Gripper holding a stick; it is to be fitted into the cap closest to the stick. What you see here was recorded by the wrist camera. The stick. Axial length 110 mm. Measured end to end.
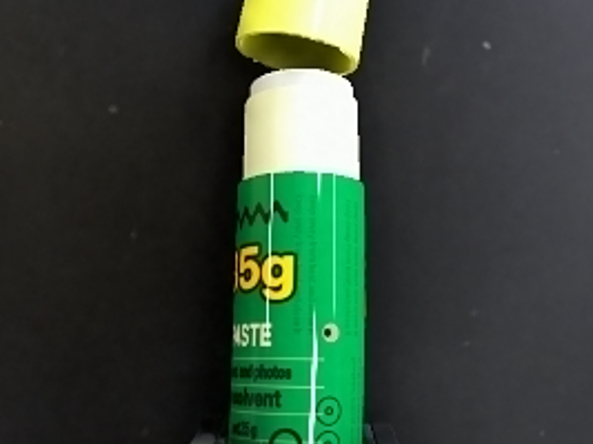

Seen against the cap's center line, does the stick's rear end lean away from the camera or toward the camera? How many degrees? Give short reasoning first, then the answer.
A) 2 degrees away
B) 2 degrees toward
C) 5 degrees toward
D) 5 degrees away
If it were straight, the stick would be seen about 73° from end-on
It's seen about 68° from end-on
Its rear end leans 73 - 68 = 5° toward the camera, so its leading end points away from the camera
Final answer: C
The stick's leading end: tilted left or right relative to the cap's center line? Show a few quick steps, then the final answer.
Leading end at (301, 87)
50 mm back along its center line: (299, 294)
If it were straight, that would be at (259, 290)
The difference has a component of 39.0 px right
At about 4.35 px/mm, that's 39.0 / 4.35 = 9.0 mm
Its rear end leans asin(9.0 / 50) = 10° that way, so its leading end points left
Final answer: left
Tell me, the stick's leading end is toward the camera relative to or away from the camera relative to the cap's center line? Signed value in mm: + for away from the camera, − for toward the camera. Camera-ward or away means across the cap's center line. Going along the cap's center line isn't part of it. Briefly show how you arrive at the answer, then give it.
Leading end at (301, 87), cap at (295, 55)
Gap along the axis ≈ 6.7 mm
Pushed straight in, it lands at (306, 61)
Its miss has a component of 4.1 px away from the camera
Scale that way ≈ 1.31 px/mm
Offset = 4.1 / 1.31 = 3.1 mm
Final answer: 3.1
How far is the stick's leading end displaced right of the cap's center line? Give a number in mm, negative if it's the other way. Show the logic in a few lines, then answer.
Leading end at (301, 87), cap at (295, 55)
Gap along the axis ≈ 6.7 mm
Pushed straight in, it lands at (306, 61)
Its miss has a component of 11.2 px right
Scale that way ≈ 4.1 px/mm
Offset = 11.2 / 4.1 = 2.7 mm
Final answer: 2.7
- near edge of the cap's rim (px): (299, 36)
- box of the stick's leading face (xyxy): [250, 67, 351, 105]
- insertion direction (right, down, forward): [0.21, -0.96, 0.19]
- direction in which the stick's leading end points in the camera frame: [0.04, -0.95, 0.30]
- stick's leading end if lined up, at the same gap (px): (290, 81)
